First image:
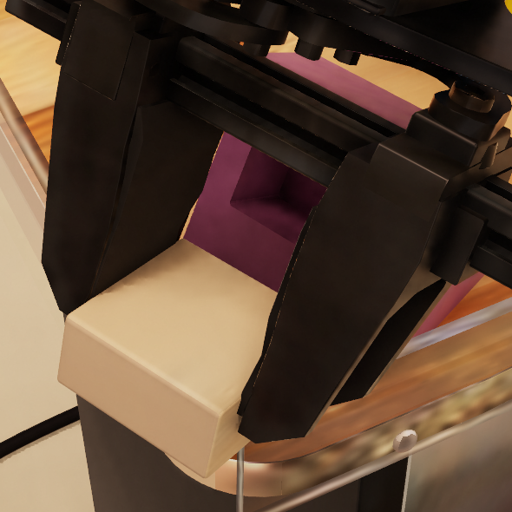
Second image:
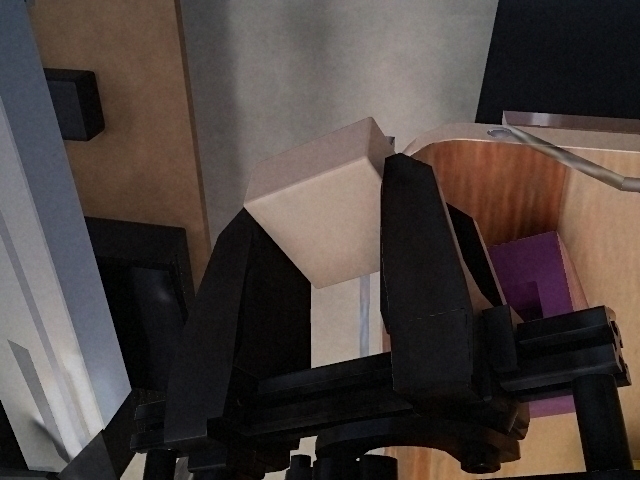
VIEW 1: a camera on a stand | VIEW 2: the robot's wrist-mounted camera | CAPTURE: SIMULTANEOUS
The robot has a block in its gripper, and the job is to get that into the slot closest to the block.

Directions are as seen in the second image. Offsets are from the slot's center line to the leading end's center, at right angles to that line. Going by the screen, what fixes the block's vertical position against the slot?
Bring it lower
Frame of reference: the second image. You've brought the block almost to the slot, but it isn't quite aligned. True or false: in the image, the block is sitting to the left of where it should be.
True
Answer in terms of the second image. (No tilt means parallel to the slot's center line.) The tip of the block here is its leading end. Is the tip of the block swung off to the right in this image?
Yes.
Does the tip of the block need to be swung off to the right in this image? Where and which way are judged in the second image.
No.
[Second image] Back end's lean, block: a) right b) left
b
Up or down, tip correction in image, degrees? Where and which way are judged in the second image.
Up 17°
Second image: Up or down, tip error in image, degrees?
Down 17°
